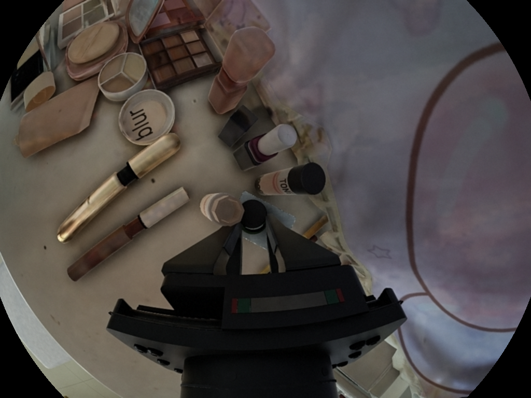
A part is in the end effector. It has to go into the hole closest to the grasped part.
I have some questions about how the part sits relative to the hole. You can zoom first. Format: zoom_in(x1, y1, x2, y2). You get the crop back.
zoom_in(200, 170, 300, 270)
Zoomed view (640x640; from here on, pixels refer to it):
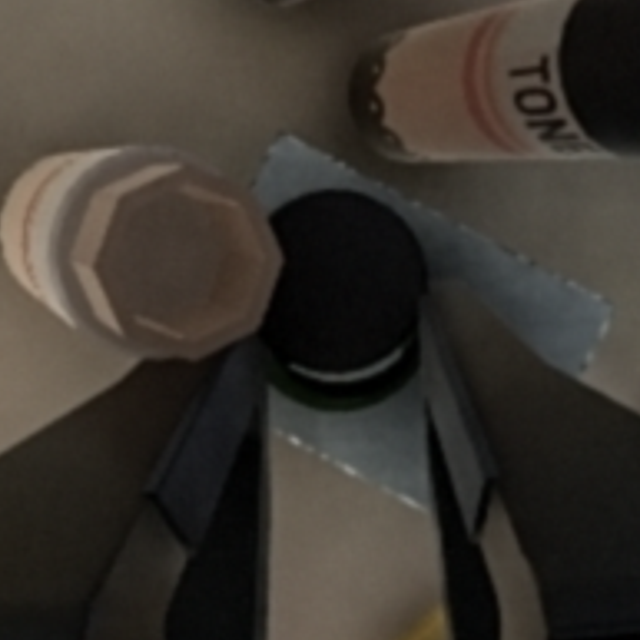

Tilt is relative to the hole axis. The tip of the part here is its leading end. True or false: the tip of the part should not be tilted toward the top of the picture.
False

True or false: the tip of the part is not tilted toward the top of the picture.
True

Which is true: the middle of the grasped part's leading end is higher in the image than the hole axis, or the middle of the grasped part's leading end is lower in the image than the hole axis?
Higher

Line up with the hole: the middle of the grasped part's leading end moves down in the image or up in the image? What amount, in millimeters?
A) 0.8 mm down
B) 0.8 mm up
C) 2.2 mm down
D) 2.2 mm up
C

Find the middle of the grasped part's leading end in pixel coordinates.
(339, 298)

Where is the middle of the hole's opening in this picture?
(337, 316)

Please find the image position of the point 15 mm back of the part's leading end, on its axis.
(333, 281)

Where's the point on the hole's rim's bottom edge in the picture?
(337, 403)

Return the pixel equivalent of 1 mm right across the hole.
8.4

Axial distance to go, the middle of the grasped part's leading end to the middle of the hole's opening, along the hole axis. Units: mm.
Hard to tell when looking along the axis: about 0 to 5 mm. A look from the side would settle it.

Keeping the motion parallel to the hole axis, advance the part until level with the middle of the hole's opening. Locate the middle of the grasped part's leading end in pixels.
(341, 298)

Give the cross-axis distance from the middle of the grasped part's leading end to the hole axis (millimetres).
2.2 mm
